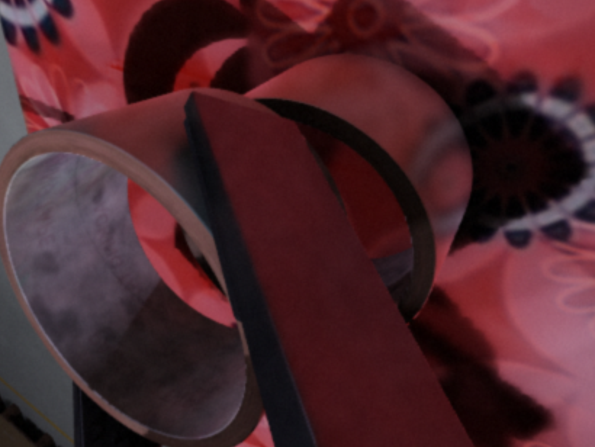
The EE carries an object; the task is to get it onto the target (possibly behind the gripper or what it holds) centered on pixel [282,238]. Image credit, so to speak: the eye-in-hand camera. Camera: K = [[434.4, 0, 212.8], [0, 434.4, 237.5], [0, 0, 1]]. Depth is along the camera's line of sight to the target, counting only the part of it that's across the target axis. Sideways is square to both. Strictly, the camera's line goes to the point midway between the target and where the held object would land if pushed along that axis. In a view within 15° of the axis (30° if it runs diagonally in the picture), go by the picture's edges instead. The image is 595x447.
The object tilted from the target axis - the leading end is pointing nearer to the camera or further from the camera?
Further
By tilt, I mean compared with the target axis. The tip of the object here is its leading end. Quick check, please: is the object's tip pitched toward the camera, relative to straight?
No
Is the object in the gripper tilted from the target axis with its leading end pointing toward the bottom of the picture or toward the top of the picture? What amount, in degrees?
3.0 deg down
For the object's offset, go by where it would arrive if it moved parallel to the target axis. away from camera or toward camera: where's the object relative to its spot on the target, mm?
away from camera, 8.9 mm
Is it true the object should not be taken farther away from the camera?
Yes
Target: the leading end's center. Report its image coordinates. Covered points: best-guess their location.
(217, 229)
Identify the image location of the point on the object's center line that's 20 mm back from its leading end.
(177, 257)
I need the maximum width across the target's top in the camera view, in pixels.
292
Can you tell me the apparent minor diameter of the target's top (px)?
217
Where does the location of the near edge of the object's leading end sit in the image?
(304, 136)
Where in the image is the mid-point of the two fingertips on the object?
(157, 246)
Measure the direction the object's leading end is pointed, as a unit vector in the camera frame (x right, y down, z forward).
[0.56, -0.42, 0.72]
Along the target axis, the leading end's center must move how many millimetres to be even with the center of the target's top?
9.1 mm
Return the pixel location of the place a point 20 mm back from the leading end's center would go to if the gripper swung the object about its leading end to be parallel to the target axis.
(177, 263)
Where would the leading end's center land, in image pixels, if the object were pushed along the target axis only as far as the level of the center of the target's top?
(232, 215)
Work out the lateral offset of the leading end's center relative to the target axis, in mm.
18.6
